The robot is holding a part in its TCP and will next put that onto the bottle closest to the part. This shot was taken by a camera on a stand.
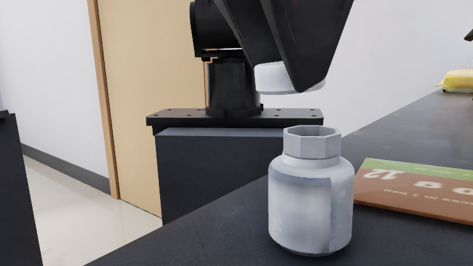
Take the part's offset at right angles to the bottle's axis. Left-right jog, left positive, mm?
-8.0 mm
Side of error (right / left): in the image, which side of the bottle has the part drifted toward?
Left
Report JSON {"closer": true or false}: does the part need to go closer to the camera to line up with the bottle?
{"closer": true}
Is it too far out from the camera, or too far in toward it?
Too far out from the camera, 8.9 mm.
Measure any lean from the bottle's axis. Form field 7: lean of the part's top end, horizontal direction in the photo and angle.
Left, 4°
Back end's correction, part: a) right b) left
a
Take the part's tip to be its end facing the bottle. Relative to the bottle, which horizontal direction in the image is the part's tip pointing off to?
Right
